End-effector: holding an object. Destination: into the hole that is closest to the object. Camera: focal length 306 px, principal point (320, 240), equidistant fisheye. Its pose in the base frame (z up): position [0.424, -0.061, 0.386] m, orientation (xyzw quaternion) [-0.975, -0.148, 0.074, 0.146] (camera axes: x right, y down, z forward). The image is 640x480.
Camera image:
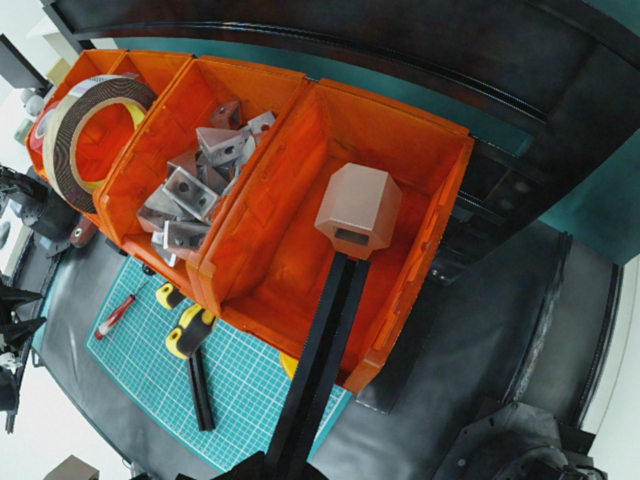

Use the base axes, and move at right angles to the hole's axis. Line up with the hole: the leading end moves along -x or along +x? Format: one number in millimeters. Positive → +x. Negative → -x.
-4.4
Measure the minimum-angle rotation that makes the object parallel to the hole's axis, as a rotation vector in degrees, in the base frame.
[6, 0, -1]
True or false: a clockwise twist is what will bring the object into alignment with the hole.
False
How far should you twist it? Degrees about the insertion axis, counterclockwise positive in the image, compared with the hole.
+7
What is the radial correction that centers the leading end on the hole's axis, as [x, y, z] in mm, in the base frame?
[-4.4, 0.0, -2.2]
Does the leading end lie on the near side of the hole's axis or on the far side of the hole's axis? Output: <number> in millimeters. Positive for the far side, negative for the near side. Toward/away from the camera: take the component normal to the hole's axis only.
-2.6
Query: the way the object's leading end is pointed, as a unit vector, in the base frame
[-0.01, 0.99, -0.11]
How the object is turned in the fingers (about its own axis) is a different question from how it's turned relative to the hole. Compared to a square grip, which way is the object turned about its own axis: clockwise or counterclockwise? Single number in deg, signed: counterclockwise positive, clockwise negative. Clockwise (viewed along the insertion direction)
9
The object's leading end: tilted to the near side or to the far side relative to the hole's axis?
Far side
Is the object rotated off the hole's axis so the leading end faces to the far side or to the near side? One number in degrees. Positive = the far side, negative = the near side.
6
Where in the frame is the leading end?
(350, 261)
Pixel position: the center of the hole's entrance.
(350, 236)
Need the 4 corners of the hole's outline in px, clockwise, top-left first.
(332, 225), (369, 235), (367, 246), (334, 237)
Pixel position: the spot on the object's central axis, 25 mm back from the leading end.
(337, 304)
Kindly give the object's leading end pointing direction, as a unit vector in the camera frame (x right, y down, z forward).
[0.31, -0.88, 0.36]
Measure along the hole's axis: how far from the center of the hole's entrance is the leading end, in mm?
14.8 mm
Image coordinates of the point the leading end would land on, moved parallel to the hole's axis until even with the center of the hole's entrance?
(358, 237)
